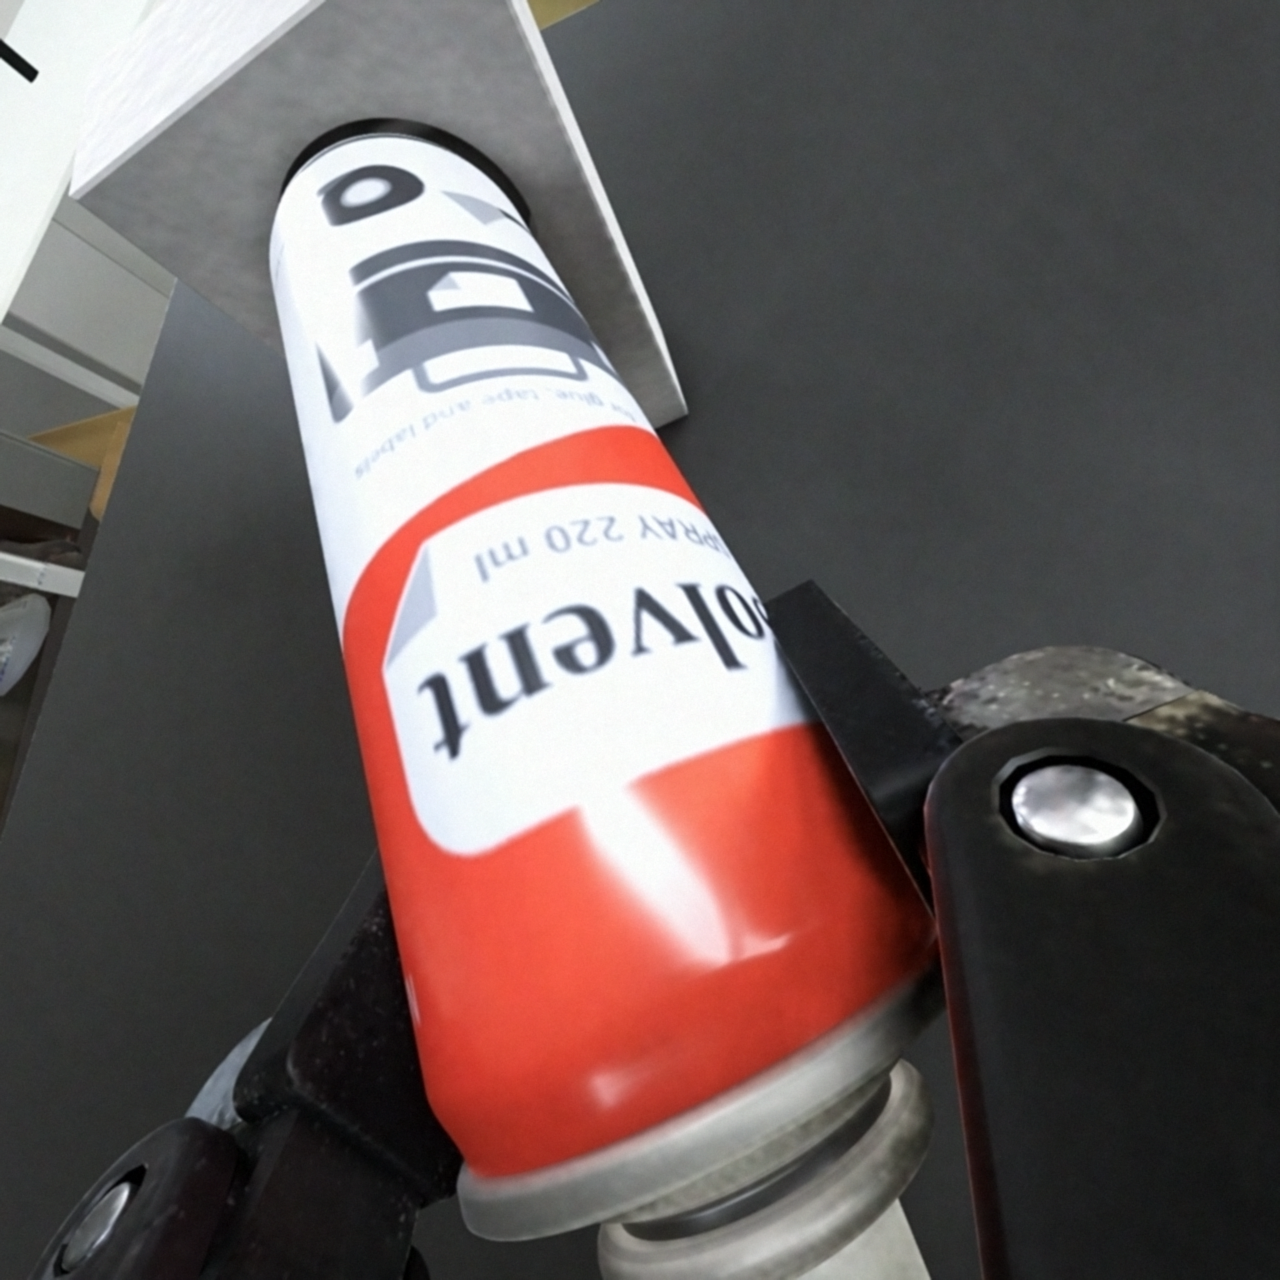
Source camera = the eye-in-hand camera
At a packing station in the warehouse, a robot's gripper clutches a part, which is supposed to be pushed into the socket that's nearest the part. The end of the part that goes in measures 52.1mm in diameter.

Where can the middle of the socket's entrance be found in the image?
(422, 267)

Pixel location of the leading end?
(415, 288)

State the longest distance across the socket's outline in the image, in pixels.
284 px

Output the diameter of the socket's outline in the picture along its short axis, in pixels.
228 px

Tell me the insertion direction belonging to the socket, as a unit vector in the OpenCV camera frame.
[-0.23, -0.92, 0.33]

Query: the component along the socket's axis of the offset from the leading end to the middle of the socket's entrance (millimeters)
9.3 mm

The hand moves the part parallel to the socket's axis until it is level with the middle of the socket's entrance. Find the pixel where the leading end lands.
(411, 257)

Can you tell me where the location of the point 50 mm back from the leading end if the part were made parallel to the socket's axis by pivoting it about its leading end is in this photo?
(442, 484)

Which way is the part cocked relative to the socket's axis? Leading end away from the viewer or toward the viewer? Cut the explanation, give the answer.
away

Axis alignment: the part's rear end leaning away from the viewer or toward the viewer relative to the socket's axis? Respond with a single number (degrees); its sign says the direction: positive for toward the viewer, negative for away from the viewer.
+10

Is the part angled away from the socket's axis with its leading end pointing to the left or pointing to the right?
left

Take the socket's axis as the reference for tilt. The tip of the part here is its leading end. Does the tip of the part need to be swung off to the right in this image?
Yes.

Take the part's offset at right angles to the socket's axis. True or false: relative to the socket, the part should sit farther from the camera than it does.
True

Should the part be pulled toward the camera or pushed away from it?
pushed

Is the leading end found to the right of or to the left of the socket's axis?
left

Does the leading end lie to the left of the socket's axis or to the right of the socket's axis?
left
